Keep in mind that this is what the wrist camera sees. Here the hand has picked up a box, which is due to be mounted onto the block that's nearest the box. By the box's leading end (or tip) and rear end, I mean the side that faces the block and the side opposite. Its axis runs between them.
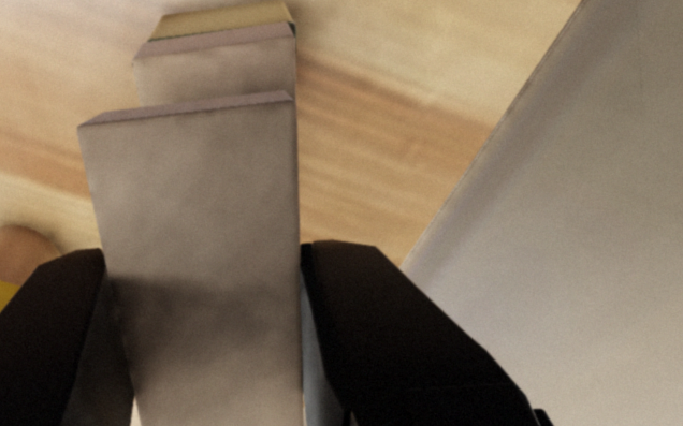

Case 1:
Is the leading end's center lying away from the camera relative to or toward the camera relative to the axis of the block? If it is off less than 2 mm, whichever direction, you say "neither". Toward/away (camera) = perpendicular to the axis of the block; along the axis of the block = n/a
away
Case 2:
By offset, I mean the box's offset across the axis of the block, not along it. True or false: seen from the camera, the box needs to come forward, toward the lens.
True
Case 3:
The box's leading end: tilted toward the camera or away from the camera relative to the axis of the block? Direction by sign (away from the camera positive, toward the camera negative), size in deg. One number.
11
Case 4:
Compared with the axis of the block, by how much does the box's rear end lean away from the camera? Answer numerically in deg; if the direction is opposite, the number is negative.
-11
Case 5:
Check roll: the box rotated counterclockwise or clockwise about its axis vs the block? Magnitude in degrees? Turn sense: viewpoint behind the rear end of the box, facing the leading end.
0°
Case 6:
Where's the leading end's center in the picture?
(211, 278)
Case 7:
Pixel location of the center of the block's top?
(220, 132)
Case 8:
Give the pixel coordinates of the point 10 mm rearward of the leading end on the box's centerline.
(209, 304)
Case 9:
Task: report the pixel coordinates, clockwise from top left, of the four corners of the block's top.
(128, 57), (297, 34), (299, 195), (159, 209)
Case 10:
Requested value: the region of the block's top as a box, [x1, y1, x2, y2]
[128, 34, 299, 209]
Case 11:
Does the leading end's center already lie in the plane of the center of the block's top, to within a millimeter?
no
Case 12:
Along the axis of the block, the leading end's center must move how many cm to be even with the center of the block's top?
2.36 cm
